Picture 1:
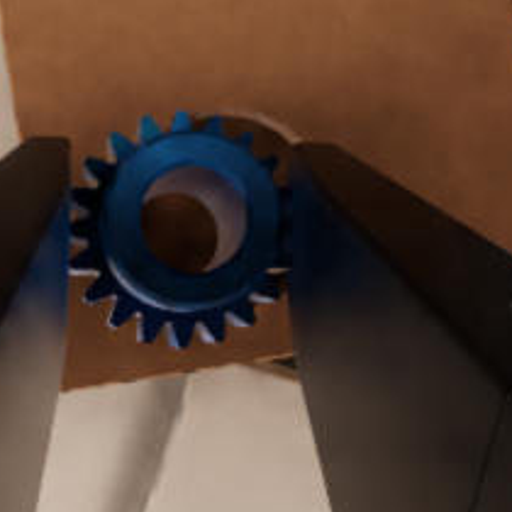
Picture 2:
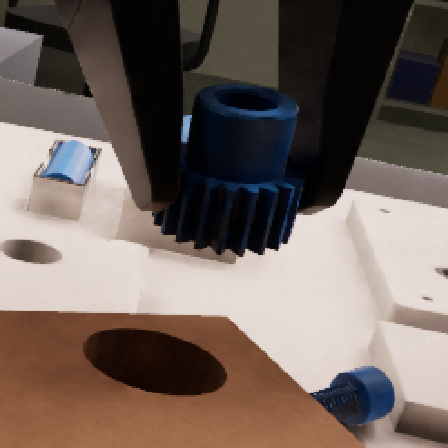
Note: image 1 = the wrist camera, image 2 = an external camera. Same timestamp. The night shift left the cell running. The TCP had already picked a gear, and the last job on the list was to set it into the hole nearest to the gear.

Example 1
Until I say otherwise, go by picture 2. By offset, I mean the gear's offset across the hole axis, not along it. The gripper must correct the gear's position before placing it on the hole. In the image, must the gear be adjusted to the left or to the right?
To the left
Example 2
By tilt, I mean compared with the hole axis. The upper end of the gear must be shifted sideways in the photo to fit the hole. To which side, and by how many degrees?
Right, 3°
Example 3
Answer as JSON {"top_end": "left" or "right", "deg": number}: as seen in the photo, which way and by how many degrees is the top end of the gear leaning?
{"top_end": "left", "deg": 3}
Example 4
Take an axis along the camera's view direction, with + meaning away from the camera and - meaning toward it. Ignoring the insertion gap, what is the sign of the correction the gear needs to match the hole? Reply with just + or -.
-
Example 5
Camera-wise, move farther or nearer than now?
Nearer
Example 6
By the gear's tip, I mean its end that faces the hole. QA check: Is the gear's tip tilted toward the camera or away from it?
The tip is tilted 8° away from the camera.
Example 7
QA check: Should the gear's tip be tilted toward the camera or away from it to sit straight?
The tip should be tilted 8° toward the camera.
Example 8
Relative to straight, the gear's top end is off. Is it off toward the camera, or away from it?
toward
